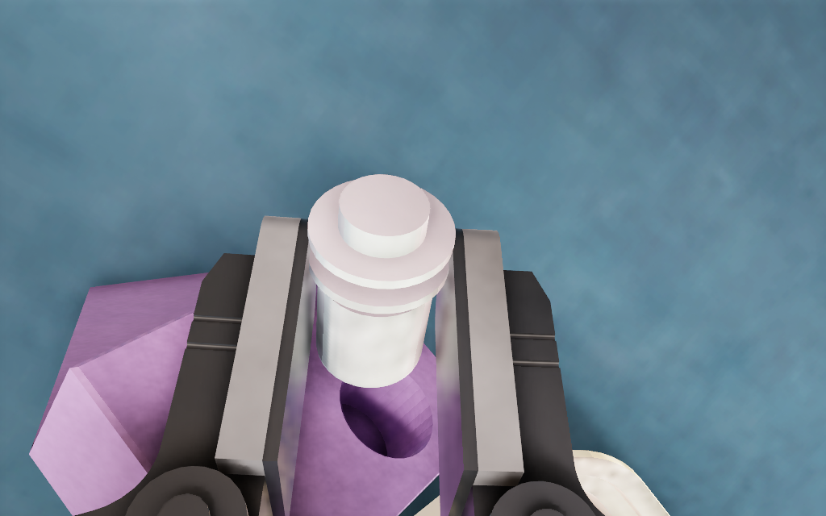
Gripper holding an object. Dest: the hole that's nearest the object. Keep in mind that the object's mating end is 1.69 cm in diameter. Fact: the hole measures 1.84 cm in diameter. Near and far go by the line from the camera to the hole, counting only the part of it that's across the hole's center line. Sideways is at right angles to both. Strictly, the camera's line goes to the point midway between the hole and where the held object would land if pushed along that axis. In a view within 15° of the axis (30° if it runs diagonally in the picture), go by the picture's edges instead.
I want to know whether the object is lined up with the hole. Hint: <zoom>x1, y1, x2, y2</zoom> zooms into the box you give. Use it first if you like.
<zoom>170, 36, 650, 516</zoom>
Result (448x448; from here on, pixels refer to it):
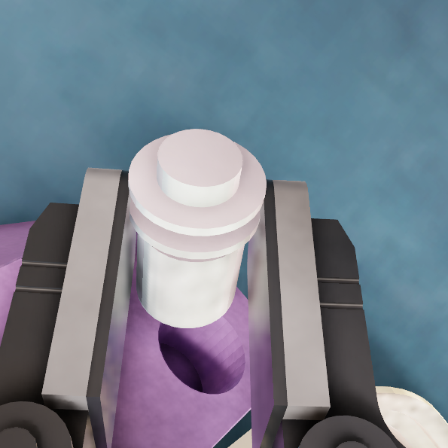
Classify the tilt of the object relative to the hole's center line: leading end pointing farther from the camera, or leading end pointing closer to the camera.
farther
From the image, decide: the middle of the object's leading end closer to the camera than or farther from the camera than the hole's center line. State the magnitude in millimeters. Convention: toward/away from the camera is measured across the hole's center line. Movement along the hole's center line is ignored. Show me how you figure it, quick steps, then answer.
Leading end at [185, 291], hole at [202, 346]
Gap along the axis ≈ 10.0 mm
Pushed straight in, it lands at [158, 319]
Its miss has a component of 13.0 px closer to the camera
Scale that way ≈ 4.14 px/mm
Offset = 13.0 / 4.14 = 3.1 mm
So: 3.1 mm closer
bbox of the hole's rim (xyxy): [158, 303, 245, 394]
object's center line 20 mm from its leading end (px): [194, 212]
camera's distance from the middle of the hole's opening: 13.0 cm
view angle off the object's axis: 37 degrees
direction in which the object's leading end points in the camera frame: [-0.11, 0.69, 0.72]
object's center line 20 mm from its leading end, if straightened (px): [247, 225]
